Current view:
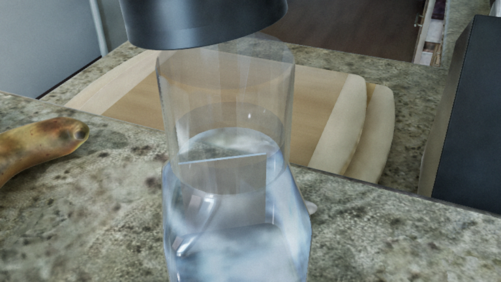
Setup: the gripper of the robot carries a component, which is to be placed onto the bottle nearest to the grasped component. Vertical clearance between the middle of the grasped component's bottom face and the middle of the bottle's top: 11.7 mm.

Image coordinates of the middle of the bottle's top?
(225, 54)
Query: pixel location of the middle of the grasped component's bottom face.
(208, 21)
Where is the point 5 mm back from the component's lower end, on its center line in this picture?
(204, 4)
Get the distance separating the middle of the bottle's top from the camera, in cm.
14.0 cm
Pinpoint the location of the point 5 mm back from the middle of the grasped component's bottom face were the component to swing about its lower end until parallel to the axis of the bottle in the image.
(206, 4)
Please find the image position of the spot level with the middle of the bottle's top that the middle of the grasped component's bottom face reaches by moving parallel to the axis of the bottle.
(210, 57)
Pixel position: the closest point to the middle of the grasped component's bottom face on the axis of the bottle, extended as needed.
(224, 19)
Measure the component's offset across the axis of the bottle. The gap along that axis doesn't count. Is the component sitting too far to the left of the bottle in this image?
Yes
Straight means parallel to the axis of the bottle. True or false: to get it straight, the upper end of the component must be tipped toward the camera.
True
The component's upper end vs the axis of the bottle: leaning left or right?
Left
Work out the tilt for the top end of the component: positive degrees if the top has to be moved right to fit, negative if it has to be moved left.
+9°
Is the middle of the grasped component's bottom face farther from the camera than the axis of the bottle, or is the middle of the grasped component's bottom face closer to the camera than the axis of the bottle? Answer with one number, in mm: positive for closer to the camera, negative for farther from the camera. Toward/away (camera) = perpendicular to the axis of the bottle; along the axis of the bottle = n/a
1.0
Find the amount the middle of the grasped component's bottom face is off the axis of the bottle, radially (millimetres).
4.9 mm
